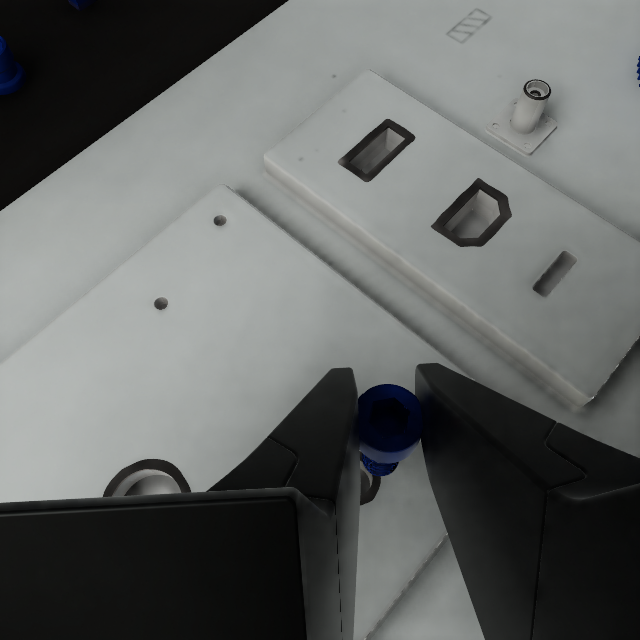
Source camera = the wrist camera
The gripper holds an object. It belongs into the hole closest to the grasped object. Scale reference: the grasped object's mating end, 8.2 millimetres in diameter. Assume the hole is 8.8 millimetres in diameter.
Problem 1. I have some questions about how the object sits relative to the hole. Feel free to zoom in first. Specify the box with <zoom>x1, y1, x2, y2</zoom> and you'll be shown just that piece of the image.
<zoom>290, 390, 440, 540</zoom>
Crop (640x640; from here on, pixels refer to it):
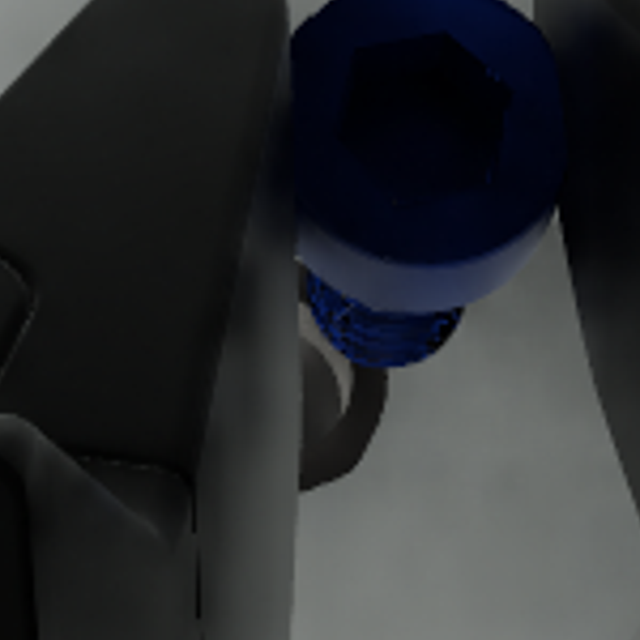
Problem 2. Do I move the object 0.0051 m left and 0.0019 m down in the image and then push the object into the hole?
No. Swing the object's top 2° down in the image, pivoting on its lower end. Then make that move, and push it straight in.
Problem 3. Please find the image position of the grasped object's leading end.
[384, 288]
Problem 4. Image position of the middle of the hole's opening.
[273, 373]
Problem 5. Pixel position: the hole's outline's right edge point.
[353, 373]
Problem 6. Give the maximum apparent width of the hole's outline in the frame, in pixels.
162 px
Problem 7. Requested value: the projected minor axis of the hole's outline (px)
156 px
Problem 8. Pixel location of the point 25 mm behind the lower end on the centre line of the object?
[417, 138]
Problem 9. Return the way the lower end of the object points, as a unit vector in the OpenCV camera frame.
[0.04, 0.46, 0.89]
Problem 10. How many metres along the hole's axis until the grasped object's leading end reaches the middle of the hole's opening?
Hard to tell when looking along the axis: about 0.0060 to 0.0220 m. A look from the side would help.
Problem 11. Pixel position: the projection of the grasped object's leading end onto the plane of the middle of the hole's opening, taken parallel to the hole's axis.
[364, 339]
